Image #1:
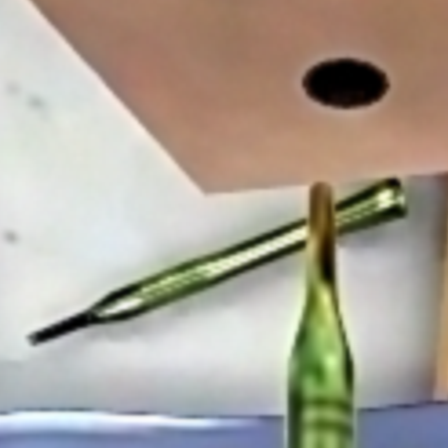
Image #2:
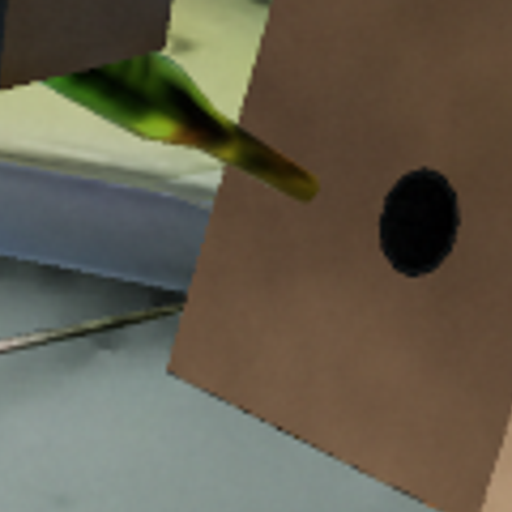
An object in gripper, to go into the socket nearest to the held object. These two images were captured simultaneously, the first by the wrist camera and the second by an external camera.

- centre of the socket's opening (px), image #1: [345, 84]
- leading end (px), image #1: [321, 190]
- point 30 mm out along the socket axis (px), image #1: [341, 314]
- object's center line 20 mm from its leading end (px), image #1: [320, 329]
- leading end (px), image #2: [306, 188]
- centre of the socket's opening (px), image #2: [418, 222]
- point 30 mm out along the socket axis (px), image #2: [203, 184]
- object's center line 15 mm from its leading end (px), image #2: [217, 136]
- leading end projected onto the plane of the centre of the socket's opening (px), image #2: [404, 206]
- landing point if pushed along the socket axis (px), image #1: [324, 83]
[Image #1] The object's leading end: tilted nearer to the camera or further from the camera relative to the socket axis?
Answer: further
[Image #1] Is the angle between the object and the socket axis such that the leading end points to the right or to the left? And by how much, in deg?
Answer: 1 deg left
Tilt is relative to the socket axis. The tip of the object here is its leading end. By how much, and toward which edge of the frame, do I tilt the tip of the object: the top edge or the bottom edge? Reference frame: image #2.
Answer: 13° toward the top edge
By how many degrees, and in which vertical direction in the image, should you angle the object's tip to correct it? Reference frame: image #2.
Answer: 13° up
